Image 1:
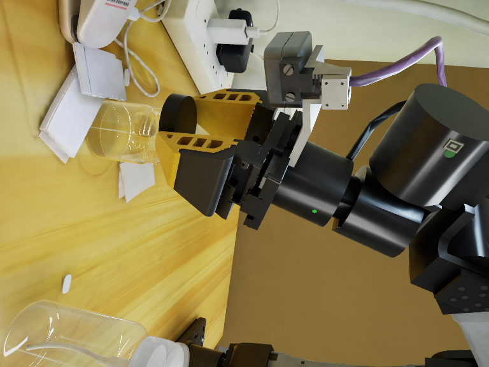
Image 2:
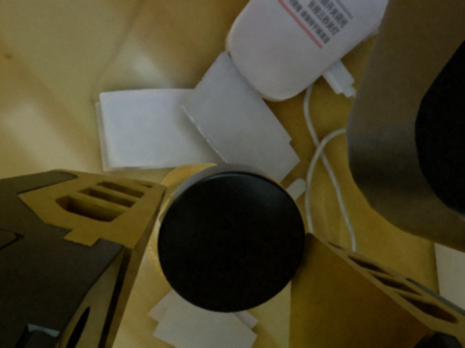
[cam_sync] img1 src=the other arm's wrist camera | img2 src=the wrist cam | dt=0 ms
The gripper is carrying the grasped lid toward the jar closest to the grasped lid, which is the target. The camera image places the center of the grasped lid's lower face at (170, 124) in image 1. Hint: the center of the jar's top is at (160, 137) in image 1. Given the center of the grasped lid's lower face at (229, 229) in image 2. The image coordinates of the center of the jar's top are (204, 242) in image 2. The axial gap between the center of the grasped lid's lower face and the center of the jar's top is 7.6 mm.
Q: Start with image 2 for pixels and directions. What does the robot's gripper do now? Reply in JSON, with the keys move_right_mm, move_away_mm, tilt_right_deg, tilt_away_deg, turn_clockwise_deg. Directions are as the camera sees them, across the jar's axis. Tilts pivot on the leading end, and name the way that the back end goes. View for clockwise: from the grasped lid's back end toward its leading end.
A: {"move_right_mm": -10.0, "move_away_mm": 5.6, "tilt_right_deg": 2, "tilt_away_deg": -2, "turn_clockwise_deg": 0}
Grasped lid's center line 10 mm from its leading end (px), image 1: (182, 126)
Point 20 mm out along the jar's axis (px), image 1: (183, 140)
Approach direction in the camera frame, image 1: [-0.96, -0.15, 0.23]
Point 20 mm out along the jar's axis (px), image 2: (208, 266)
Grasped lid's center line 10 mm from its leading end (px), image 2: (232, 241)
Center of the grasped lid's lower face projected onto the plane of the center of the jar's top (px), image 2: (226, 222)
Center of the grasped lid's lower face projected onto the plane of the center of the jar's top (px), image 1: (161, 122)
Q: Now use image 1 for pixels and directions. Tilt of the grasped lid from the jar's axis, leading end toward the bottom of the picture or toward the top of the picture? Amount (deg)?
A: 3 degrees up
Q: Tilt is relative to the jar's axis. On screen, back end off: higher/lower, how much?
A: Lower, 3°
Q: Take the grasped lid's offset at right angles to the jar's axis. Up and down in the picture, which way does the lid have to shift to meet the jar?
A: Down
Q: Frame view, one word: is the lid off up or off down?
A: up
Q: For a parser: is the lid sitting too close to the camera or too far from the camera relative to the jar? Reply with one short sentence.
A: It is too close to the camera.
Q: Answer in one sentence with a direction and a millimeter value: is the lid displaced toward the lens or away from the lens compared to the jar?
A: It is displaced 1.0 mm toward the lens.
